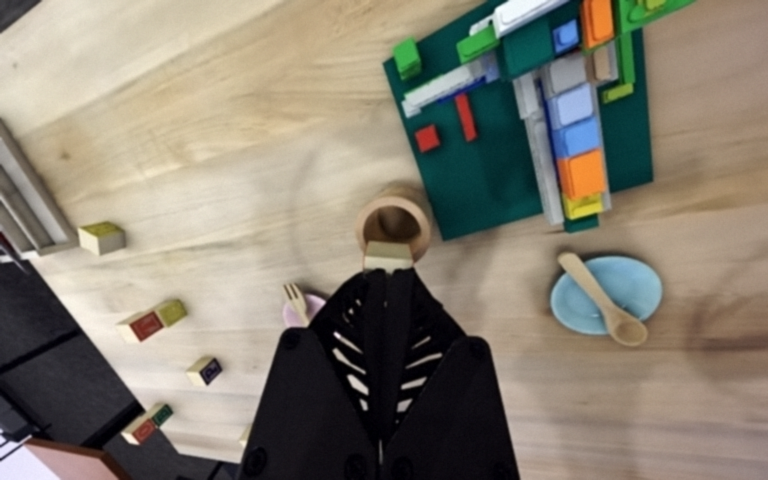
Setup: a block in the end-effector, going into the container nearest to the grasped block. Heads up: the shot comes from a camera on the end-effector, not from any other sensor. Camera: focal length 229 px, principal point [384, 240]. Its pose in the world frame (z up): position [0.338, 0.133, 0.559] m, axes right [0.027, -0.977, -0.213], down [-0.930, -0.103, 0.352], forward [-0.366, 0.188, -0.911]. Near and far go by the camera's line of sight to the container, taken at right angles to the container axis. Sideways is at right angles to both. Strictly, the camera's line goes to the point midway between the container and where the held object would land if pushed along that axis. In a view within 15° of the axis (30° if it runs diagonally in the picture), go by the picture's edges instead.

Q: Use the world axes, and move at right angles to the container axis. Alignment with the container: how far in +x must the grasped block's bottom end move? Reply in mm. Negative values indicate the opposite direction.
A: 16.2
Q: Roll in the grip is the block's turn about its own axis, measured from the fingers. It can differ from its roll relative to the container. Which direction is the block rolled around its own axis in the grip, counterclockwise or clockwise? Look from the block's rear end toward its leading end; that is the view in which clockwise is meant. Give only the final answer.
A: Clockwise
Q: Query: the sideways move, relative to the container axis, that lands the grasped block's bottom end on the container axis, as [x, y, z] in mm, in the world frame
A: [16.2, -0.1, 0.0]
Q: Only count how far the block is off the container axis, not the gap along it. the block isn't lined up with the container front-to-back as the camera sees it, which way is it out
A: back, away from the camera
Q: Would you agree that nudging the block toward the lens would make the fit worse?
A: No
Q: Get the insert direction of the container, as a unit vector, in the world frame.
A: [0.00, 0.00, -1.00]
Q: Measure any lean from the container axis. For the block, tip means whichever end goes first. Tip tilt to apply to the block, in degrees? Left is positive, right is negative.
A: -9°
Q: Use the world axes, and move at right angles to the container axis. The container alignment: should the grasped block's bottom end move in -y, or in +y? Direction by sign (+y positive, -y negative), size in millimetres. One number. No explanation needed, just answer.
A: -0.1
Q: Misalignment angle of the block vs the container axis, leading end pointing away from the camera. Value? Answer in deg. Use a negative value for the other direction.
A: 7
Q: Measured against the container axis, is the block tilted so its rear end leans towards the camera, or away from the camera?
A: Towards
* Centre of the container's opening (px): [391, 234]
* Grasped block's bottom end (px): [387, 261]
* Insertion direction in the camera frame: [0.21, -0.35, 0.91]
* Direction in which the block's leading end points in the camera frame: [0.02, -0.31, 0.95]
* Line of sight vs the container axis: 22 degrees
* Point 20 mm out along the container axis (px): [385, 244]
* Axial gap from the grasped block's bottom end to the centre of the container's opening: 12.2 mm
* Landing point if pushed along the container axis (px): [390, 254]
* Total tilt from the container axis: 11 degrees
